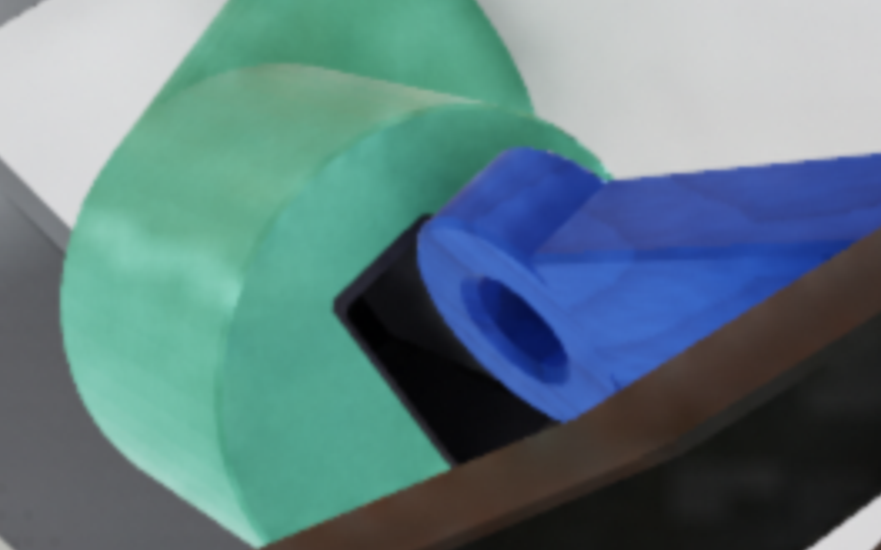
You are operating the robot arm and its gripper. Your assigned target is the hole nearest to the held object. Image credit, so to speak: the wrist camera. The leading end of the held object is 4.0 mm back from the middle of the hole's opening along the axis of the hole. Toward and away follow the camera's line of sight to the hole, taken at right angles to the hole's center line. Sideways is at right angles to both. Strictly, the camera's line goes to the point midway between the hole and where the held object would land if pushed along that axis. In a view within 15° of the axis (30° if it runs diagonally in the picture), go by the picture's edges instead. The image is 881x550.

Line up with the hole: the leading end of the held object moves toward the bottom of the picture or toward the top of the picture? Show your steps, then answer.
Leading end at [487, 290], hole at [455, 362]
Gap along the axis ≈ 4.0 mm
Pushed straight in, it lands at [463, 281]
Its miss has a component of 78.0 px toward the top of the picture
Scale that way ≈ 11.55 px/mm
Offset = 78.0 / 11.55 = 6.8 mm
Final answer: Down

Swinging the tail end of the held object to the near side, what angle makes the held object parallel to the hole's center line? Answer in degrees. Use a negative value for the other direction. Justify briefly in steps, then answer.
Leading end at [487, 290]
30 mm back along its center line: [695, 287]
If it were straight, that would be at [709, 370]
The difference has a component of 36.5 px to the near side
At about 10.67 px/mm, that's 36.5 / 10.67 = 3.4 mm
Its tail end leans asin(3.4 / 30) = 7° that way, so its leading end points to the far side
Final answer: -7

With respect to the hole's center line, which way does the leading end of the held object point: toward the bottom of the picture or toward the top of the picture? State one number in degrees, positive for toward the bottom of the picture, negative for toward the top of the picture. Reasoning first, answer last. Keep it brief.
Leading end at [487, 290]
30 mm back along its center line: [695, 287]
If it were straight, that would be at [709, 370]
The difference has a component of 71.4 px toward the top of the picture
At about 13.89 px/mm, that's 71.4 / 13.89 = 5.1 mm
Its tail end leans asin(5.1 / 30) = 10° that way, so its leading end points toward the bottom of the picture
Final answer: +10

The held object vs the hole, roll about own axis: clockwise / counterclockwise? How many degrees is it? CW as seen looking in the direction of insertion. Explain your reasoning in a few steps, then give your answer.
Across its leading end, its midline runs from [450, 239] to [523, 339]
Matched to the hole, that would run from [448, 242] to [526, 337]
So it's rolled about 3° clockwise
Final answer: Clockwise, 3°
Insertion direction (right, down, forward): [-0.52, -0.14, 0.84]
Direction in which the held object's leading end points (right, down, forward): [-0.48, 0.06, 0.87]
